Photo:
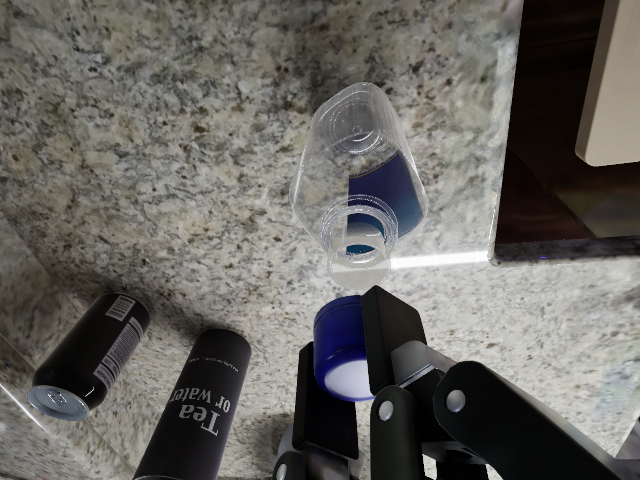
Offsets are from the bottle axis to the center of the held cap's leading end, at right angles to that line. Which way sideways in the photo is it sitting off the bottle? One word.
left
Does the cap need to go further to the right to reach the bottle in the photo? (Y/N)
Y
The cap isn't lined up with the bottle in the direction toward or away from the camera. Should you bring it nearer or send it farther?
Nearer
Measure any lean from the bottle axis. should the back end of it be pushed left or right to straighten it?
left
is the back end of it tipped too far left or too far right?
right
